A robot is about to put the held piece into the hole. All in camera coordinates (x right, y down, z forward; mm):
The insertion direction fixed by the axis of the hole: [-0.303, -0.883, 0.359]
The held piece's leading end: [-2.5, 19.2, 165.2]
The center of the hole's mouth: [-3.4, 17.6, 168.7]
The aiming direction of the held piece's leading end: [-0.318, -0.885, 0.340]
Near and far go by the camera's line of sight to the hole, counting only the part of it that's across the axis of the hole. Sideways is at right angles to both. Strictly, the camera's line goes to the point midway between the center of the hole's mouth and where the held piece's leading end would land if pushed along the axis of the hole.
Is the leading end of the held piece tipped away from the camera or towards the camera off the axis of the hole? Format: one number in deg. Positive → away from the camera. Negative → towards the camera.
-1
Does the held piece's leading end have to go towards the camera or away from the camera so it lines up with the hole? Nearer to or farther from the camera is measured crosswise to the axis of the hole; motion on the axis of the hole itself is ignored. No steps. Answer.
Away
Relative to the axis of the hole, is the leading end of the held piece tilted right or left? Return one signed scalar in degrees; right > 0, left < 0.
-1
